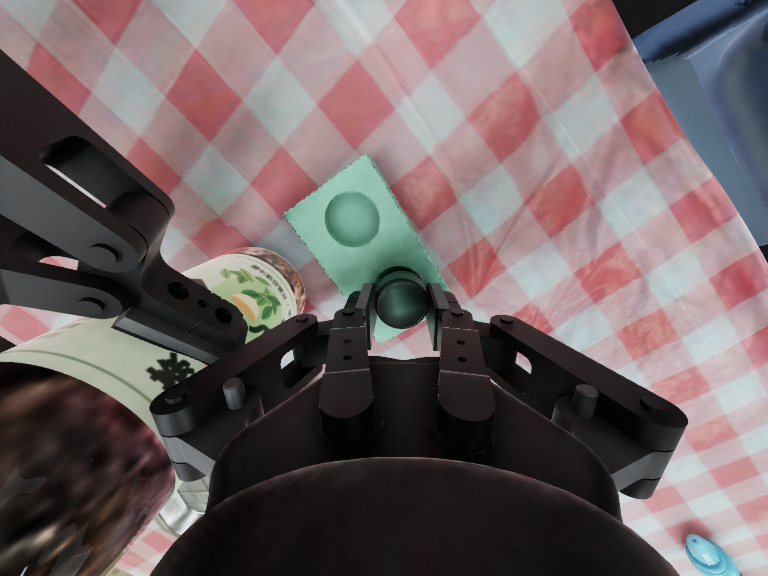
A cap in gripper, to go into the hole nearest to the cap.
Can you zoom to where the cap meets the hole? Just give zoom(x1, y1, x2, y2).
zoom(340, 240, 460, 360)
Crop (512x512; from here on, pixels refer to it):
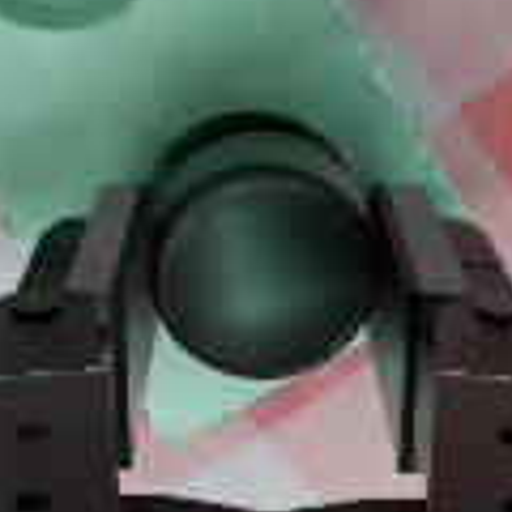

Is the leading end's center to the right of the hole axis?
Yes

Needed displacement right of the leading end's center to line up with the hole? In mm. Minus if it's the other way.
-1.7

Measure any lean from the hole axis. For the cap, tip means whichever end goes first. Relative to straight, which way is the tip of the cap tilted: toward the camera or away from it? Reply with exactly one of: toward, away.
away

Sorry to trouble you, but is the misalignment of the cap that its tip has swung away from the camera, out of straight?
Yes

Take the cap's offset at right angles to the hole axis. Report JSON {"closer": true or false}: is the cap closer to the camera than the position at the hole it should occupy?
{"closer": false}

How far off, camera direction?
1.9 mm too far from the camera.
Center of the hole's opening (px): [250, 214]
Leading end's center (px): [262, 235]
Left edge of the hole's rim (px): [142, 214]
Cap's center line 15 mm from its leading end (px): [262, 272]
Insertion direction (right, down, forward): [0.05, -0.38, 0.92]
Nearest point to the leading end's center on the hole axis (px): [250, 222]
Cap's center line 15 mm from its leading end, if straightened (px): [262, 282]
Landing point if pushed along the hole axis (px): [261, 226]
